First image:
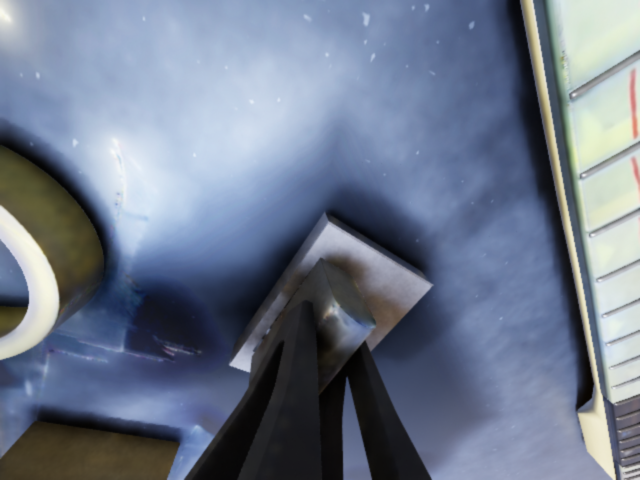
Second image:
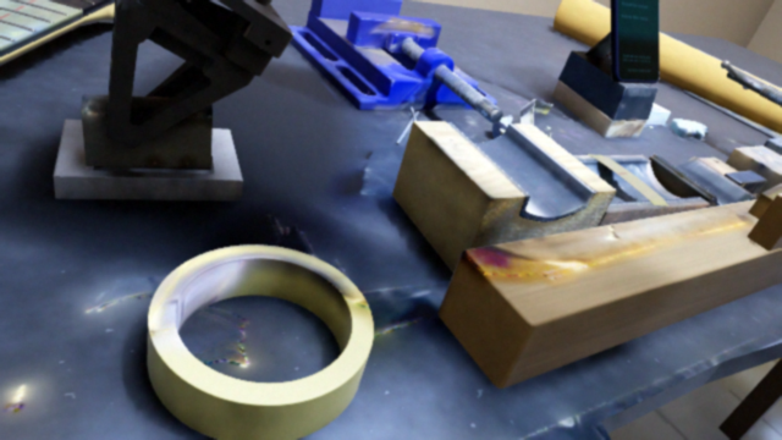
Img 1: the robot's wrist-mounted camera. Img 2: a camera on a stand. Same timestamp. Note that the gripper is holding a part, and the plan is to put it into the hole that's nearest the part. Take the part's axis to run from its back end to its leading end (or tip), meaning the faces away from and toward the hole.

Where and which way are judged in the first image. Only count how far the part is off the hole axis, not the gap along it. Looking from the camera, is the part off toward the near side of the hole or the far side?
Near side
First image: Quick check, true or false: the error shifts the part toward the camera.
True
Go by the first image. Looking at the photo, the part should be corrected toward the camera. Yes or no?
No
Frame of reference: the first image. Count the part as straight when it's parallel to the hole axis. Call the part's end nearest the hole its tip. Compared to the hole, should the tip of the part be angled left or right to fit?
Right.
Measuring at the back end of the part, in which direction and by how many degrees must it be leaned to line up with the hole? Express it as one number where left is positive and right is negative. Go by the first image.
+4°
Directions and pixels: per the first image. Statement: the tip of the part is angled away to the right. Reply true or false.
false
